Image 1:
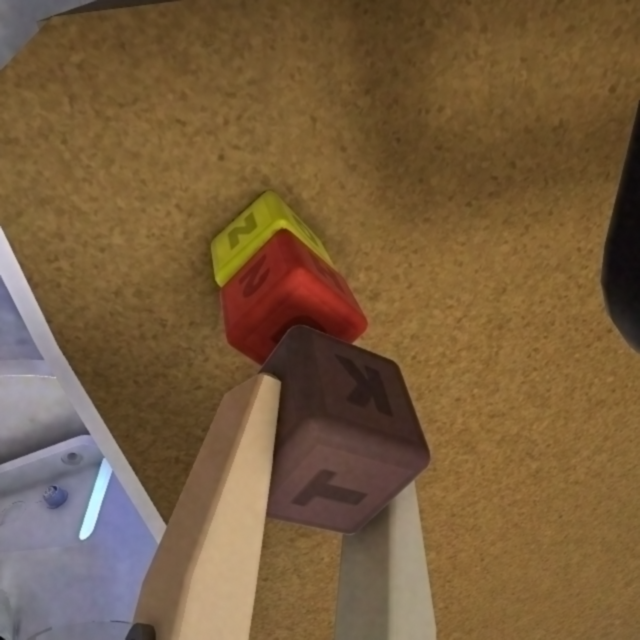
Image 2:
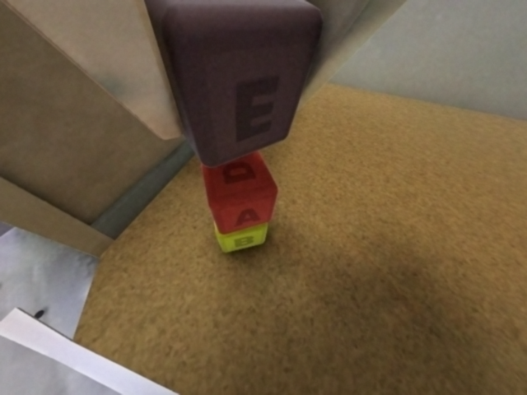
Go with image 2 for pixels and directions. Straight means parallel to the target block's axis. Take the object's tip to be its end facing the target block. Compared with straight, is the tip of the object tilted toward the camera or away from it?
The tip is tilted 7° away from the camera.
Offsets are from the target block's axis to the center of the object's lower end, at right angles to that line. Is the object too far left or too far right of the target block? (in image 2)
left
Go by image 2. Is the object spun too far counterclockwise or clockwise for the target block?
Counterclockwise
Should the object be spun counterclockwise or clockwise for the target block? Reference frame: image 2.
Clockwise
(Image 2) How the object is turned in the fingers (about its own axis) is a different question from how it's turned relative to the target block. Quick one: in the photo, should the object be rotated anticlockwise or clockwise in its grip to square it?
It should be rotated clockwise in its grip.
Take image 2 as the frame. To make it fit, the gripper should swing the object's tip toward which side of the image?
Right
